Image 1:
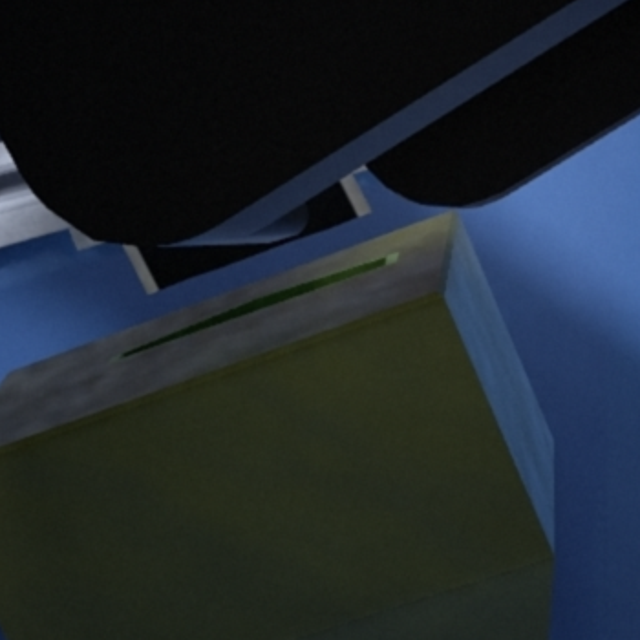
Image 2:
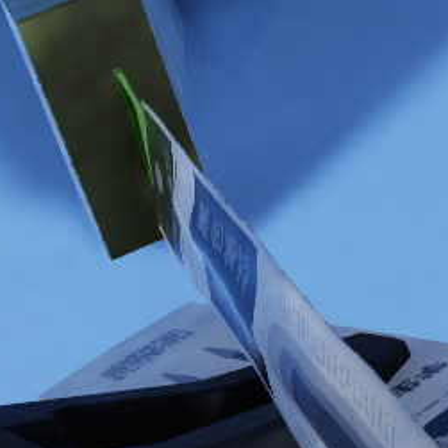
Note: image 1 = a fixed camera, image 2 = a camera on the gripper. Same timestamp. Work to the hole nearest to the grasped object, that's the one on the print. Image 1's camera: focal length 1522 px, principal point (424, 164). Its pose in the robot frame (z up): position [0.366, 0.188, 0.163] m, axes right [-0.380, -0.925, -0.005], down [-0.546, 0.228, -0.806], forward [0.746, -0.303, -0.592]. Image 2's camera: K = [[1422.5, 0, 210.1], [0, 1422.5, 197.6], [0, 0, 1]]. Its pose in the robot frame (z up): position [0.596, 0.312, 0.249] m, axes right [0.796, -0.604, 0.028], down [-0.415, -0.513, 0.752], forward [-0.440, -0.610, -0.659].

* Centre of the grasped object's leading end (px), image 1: (256, 254)
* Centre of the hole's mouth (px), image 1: (252, 306)
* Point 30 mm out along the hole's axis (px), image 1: (120, 18)
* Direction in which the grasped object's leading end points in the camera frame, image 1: [0.43, 0.88, 0.22]
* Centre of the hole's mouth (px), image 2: (147, 139)
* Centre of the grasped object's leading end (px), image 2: (150, 165)
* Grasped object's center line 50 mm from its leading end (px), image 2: (217, 256)
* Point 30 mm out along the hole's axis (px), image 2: (187, 194)
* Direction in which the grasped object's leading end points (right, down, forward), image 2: [-0.24, -0.30, 0.92]
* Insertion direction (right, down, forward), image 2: [-0.26, -0.35, 0.90]
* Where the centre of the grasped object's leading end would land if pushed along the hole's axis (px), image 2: (144, 156)
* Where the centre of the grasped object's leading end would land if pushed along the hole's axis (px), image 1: (277, 302)
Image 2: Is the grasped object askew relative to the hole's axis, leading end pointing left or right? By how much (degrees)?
Right, 1°
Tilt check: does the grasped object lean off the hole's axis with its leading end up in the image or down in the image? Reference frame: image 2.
Down
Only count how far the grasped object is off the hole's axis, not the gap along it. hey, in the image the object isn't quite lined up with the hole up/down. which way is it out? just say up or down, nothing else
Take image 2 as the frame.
down
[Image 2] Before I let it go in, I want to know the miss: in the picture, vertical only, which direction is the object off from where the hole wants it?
Down
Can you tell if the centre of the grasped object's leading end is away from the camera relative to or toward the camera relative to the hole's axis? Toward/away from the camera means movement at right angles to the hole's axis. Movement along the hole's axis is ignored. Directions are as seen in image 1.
Toward
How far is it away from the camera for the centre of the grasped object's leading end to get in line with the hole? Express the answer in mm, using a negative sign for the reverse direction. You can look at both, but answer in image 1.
2.5
